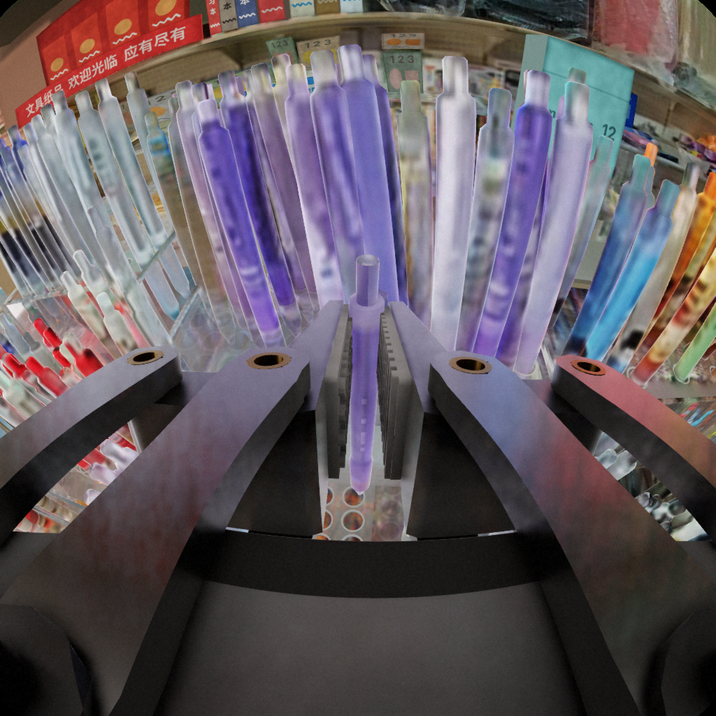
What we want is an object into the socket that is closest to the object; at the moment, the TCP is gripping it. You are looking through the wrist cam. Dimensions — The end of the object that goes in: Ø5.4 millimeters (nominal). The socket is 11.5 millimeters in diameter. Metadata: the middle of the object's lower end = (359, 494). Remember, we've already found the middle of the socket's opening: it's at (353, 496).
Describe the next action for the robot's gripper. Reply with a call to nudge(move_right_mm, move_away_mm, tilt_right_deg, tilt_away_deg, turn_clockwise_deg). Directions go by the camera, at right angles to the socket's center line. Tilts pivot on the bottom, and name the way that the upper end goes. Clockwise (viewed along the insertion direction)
nudge(-3.7, 0.7, -5, -6, 0)
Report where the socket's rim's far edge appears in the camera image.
(351, 487)
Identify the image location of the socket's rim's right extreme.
(363, 494)
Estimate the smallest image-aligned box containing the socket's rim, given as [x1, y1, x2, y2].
[343, 487, 363, 505]
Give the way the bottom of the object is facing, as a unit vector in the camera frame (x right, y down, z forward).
[-0.01, 0.71, 0.70]
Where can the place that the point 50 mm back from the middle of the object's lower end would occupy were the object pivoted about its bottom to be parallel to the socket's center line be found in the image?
(354, 464)
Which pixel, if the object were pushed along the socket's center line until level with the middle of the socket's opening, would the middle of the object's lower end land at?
(360, 496)
